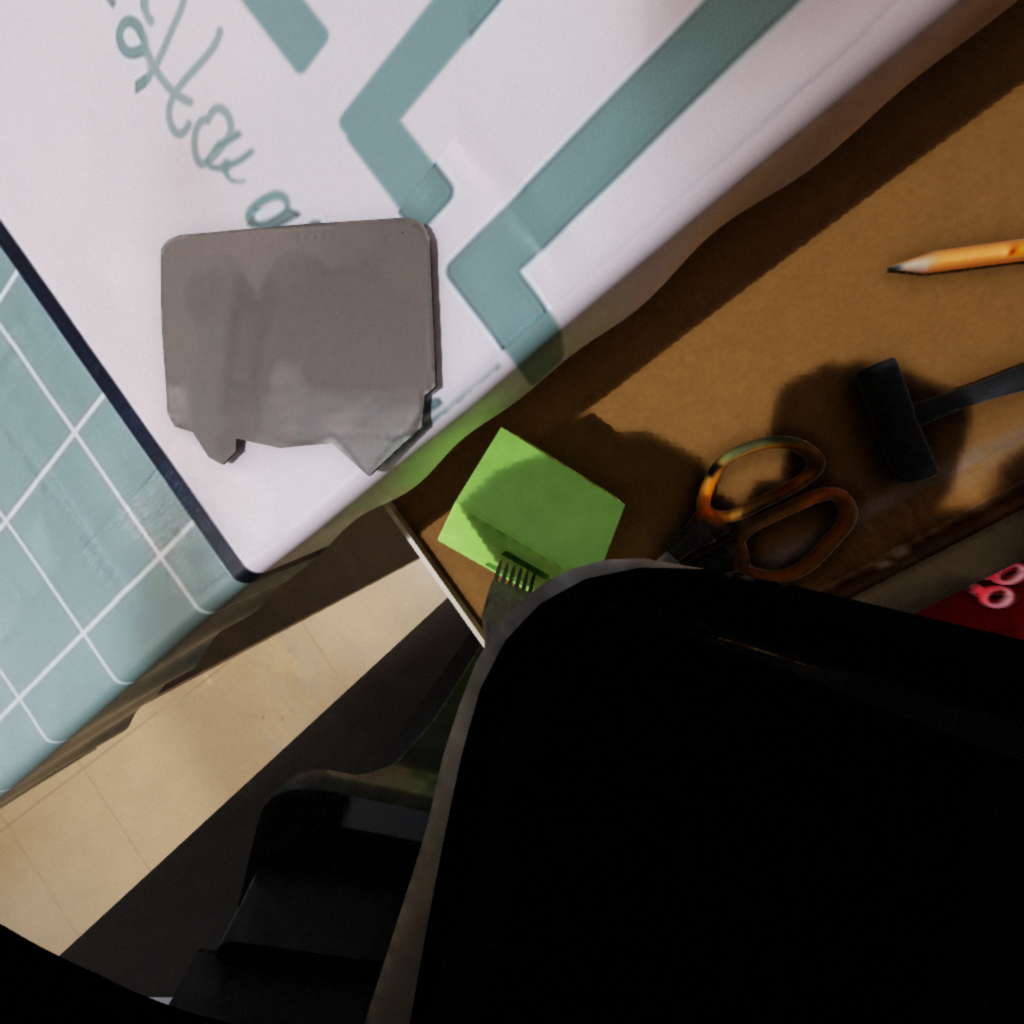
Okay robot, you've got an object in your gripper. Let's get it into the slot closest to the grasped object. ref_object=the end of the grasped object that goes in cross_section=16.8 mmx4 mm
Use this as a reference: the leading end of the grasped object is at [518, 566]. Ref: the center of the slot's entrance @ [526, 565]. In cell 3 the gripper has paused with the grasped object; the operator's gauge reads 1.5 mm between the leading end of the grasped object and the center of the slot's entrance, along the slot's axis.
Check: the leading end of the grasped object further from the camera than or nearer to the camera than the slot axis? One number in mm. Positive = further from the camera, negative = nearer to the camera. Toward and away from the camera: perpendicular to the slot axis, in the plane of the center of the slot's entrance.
+0.5
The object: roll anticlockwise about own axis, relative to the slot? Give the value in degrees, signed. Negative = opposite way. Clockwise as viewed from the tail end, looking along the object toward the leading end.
-6.2
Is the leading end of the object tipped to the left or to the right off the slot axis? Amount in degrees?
Left, 11.2 deg
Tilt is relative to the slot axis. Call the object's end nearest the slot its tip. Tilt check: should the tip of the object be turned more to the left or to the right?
right
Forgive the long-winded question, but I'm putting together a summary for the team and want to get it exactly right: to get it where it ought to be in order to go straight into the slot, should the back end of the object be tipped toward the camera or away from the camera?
Toward
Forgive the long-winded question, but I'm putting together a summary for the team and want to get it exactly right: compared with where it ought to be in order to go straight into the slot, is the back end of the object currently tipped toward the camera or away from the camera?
Away
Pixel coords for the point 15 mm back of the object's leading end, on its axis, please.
[508, 605]
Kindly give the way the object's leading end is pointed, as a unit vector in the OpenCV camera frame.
[0.25, -0.90, 0.36]
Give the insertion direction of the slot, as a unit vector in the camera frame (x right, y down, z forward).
[0.43, -0.81, 0.39]
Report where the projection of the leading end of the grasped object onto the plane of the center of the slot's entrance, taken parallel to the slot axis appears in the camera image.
[519, 562]
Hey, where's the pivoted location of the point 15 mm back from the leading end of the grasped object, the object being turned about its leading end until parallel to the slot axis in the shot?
[500, 601]
